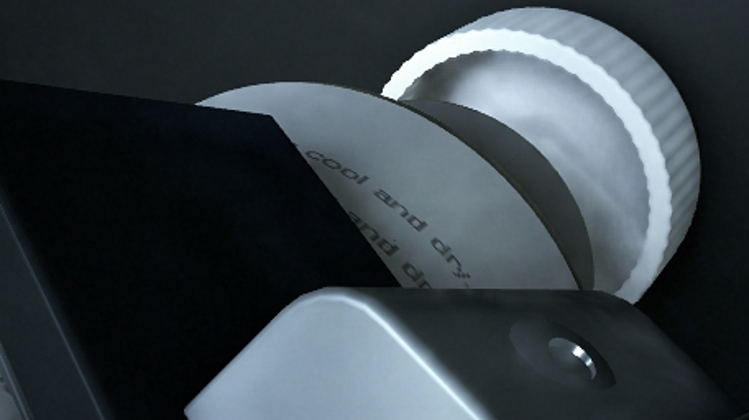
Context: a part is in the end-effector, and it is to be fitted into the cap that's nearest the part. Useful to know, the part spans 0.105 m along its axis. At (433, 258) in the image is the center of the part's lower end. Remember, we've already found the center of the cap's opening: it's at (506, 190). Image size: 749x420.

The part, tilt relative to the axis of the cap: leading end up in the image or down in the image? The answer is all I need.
Down
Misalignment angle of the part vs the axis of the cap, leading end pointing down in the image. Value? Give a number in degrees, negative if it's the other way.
3
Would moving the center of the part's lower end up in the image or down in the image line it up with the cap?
Up
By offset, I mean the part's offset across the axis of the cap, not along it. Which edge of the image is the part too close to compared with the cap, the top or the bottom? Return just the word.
bottom
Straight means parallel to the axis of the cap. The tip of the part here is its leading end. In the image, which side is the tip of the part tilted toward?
Left
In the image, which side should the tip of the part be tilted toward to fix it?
Right
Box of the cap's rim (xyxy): [377, 50, 650, 325]
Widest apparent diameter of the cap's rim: 294 px
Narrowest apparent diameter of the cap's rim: 252 px
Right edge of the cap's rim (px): (651, 218)
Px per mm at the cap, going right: 7.9
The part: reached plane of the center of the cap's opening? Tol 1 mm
No
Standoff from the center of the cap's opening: 20.4 mm
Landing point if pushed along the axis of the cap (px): (506, 196)
